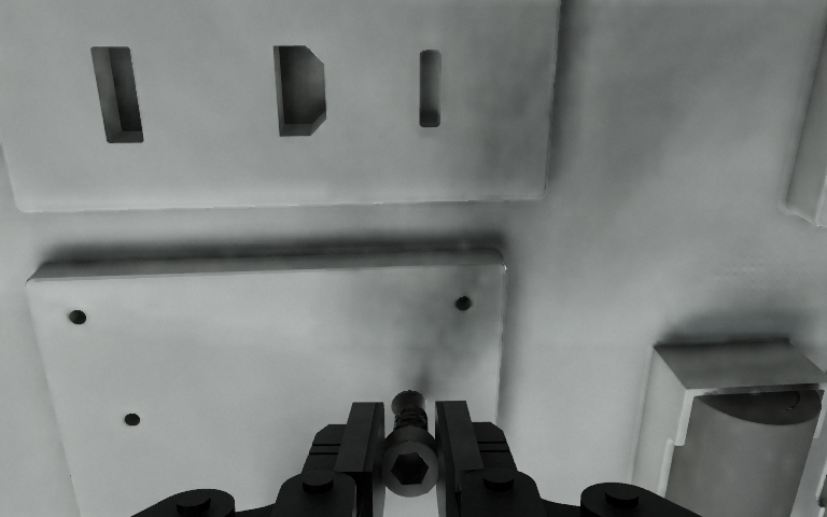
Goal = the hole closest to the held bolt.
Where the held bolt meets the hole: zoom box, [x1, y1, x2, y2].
[330, 317, 530, 517]
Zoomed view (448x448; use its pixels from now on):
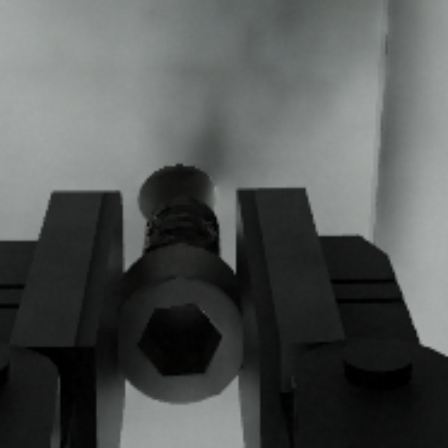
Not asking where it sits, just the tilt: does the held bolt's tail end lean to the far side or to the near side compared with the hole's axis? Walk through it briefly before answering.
If it were straight, the held bolt would be seen about 37° from end-on
It's seen about 21° from end-on
Its tail end leans 37 - 21 = 16° to the near side, so its leading end points to the far side
Final answer: Near side
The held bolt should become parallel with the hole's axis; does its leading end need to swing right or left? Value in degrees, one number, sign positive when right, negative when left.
-4
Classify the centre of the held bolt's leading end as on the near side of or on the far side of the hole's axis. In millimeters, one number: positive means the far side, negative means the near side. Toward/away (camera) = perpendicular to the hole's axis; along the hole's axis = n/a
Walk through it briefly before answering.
Leading end at [182, 230], hole at [178, 198]
Gap along the axis ≈ 6.5 mm
Pushed straight in, it lands at [177, 196]
Its miss has a component of 2.6 px to the near side
Scale that way ≈ 7.2 px/mm
Offset = 2.6 / 7.2 = 0.4 mm
Final answer: -0.4
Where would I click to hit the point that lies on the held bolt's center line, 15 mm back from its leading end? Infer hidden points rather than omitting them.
[180, 284]
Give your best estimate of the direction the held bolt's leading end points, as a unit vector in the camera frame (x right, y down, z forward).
[0.01, -0.13, 0.99]
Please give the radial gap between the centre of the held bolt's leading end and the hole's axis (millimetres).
0.4
